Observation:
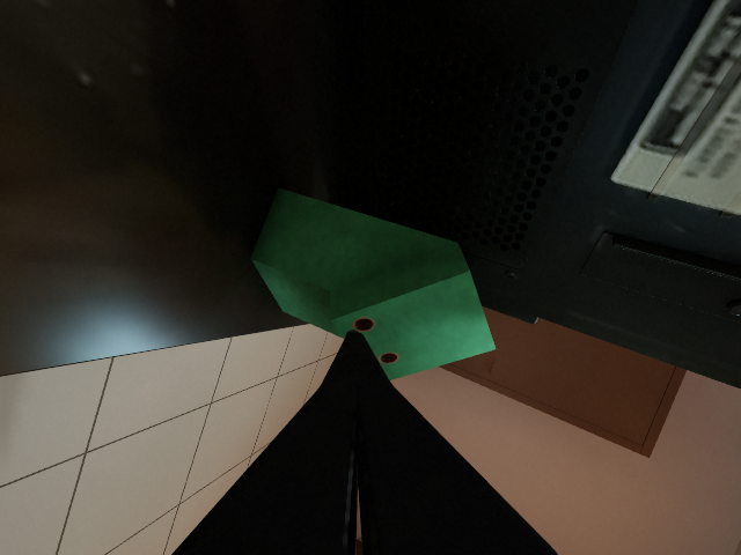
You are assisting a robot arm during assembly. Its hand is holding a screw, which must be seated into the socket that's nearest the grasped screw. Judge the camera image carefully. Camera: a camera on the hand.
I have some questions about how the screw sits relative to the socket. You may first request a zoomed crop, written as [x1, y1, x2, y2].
[300, 270, 420, 390]
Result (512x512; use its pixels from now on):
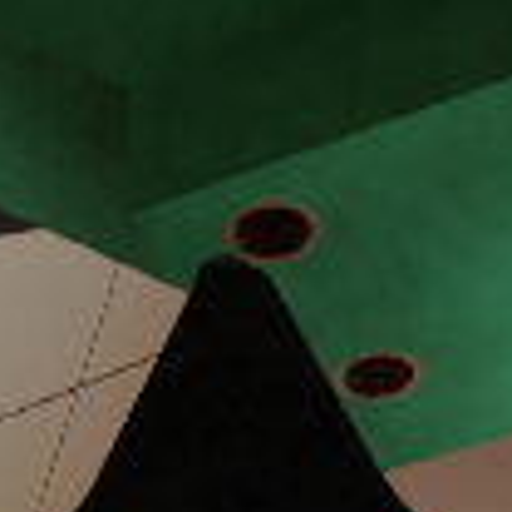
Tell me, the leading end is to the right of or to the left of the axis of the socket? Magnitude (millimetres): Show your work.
Leading end at (225, 275), socket at (271, 232)
Gap along the axis ≈ 2.6 mm
Pushed straight in, it lands at (224, 250)
Its miss has a component of 47.8 px to the left
Scale that way ≈ 12.36 px/mm
Offset = 47.8 / 12.36 = 3.9 mm
Final answer: left, 3.9 mm
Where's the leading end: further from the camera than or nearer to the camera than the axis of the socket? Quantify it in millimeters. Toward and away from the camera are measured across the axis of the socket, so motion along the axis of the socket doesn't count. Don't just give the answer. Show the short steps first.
Leading end at (225, 275), socket at (271, 232)
Gap along the axis ≈ 2.6 mm
Pushed straight in, it lands at (224, 250)
Its miss has a component of 14.7 px further from the camera
Scale that way ≈ 7.88 px/mm
Offset = 14.7 / 7.88 = 1.9 mm
Final answer: further, 1.9 mm
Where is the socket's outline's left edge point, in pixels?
(231, 235)
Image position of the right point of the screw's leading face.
(255, 274)
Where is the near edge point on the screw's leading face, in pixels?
(224, 250)
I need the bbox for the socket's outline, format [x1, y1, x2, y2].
[231, 206, 311, 258]
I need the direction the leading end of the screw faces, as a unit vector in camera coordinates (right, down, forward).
[-0.05, -0.40, 0.91]
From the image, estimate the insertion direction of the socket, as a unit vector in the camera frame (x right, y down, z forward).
[-0.07, -0.68, 0.73]
